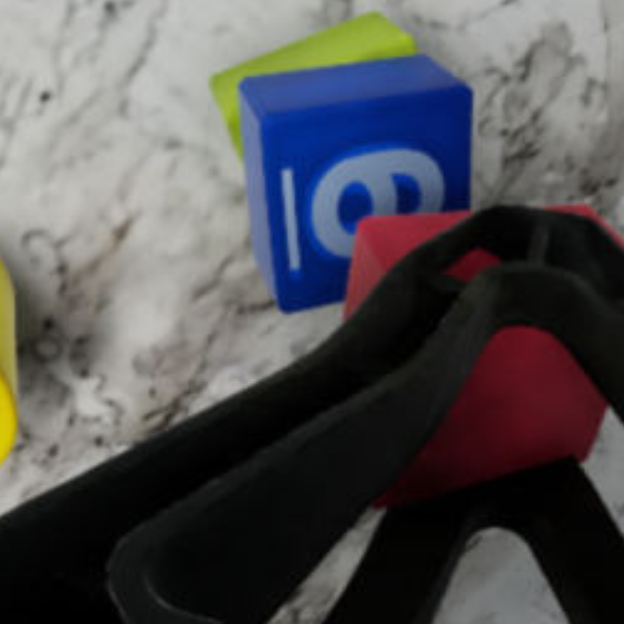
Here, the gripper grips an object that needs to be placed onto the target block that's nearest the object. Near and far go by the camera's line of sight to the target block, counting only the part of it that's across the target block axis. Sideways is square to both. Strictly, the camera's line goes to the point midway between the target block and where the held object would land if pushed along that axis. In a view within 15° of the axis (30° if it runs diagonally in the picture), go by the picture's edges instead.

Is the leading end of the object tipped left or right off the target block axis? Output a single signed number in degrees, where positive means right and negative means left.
4
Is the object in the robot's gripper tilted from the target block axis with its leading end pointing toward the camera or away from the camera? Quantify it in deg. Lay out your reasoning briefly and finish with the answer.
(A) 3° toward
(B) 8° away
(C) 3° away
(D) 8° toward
Leading end at (455, 314)
10 mm back along its center line: (492, 368)
If it were straight, that would be at (495, 361)
The difference has a component of 3.7 px away from the camera
At about 6.02 px/mm, that's 3.7 / 6.02 = 0.6 mm
Its back end leans asin(0.6 / 10) = 3° that way, so its leading end points toward the camera
So: A
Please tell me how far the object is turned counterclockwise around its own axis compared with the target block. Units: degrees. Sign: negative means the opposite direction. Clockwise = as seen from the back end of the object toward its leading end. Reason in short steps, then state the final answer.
Across its leading end, its midline runs from (338, 326) to (558, 300)
Matched to the target block, that would run from (337, 341) to (561, 286)
So it's rolled about 9° clockwise
So: -9
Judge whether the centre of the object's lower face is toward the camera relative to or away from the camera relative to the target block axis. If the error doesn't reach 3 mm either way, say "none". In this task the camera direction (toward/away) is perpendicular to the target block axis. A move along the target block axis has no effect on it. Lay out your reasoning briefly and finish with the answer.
Leading end at (455, 314), target block at (375, 204)
Gap along the axis ≈ 20.2 mm
Pushed straight on, it lands at (391, 235)
Its miss has a component of 33.9 px away from the camera
Scale that way ≈ 5.99 px/mm
Offset = 33.9 / 5.99 = 5.7 mm
So: Away
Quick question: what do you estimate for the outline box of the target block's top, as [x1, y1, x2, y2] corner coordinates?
[259, 84, 476, 319]
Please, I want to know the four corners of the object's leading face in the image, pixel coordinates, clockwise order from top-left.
(356, 213), (589, 200), (531, 387), (325, 420)
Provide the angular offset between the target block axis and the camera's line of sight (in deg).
35°
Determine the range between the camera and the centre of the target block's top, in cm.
11.6 cm
